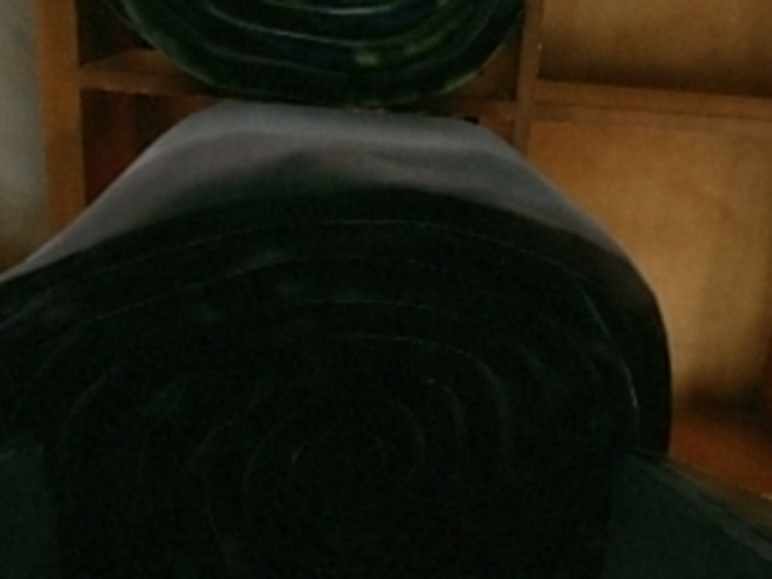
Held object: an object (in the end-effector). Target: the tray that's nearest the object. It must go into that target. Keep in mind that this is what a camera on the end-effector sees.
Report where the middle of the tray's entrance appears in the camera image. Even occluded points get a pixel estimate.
(297, 306)
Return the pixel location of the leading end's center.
(336, 322)
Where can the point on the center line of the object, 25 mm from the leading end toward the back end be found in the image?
(335, 372)
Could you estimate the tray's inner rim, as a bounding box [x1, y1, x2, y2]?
[78, 85, 518, 488]
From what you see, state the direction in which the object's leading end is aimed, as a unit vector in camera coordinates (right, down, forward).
[-0.09, -0.34, 0.94]
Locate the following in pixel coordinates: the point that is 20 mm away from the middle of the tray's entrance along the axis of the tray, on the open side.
(291, 343)
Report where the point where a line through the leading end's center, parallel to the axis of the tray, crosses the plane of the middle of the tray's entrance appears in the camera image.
(337, 302)
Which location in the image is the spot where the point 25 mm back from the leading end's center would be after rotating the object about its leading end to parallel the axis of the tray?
(334, 374)
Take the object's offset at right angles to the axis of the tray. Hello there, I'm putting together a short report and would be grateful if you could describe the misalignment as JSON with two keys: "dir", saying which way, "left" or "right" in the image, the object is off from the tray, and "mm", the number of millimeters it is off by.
{"dir": "right", "mm": 8}
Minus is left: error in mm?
8 mm
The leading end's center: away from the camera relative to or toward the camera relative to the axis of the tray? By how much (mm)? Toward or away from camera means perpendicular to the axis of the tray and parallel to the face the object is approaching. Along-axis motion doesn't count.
toward, 2 mm
